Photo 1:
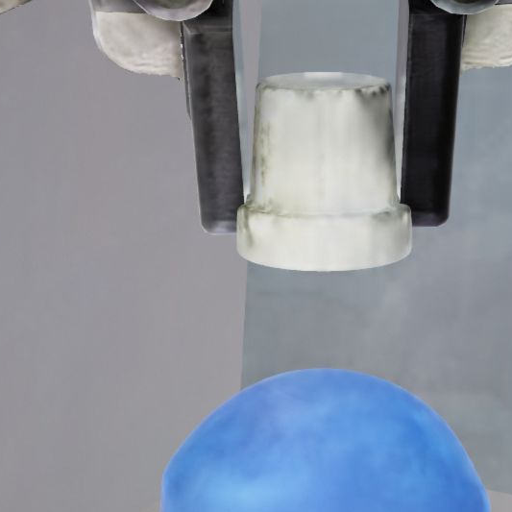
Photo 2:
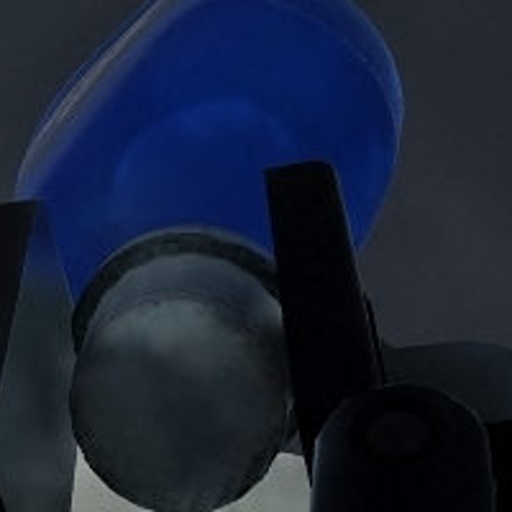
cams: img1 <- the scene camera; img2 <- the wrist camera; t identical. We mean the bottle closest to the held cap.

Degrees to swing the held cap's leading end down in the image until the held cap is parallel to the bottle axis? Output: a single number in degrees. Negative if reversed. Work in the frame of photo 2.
0

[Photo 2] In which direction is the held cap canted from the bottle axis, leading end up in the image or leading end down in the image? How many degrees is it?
0 degrees

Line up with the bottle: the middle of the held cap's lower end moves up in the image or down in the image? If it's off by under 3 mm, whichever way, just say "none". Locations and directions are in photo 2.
Up

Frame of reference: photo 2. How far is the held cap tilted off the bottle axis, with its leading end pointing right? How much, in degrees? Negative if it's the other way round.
4

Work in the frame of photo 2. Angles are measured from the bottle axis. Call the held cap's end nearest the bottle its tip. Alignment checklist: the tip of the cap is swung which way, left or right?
right

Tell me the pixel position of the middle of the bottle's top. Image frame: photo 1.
(322, 377)

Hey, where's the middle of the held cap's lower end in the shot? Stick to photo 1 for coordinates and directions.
(324, 250)

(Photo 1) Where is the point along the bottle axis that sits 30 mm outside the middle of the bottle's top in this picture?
(333, 186)

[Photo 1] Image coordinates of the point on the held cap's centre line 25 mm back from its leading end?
(323, 80)

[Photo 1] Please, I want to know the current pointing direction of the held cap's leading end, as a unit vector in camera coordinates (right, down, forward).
[-0.01, 0.96, 0.26]

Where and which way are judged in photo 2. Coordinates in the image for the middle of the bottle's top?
(192, 240)

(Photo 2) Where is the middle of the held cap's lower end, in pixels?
(194, 343)

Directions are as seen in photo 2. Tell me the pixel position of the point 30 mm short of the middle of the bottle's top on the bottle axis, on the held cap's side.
(191, 291)

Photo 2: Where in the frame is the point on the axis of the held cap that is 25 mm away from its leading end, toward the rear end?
(176, 409)

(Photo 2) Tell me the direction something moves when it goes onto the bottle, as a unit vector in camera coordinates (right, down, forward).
[0.08, -0.01, 1.00]

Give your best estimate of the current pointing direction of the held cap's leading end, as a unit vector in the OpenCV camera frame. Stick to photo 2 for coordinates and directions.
[0.14, 0.00, 0.99]

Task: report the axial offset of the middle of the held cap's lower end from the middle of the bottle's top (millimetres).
21.8 mm

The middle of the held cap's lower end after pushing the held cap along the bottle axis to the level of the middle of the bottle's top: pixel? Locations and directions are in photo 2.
(195, 299)

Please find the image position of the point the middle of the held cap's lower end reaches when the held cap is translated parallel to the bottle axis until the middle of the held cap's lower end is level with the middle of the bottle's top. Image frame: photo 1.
(316, 392)
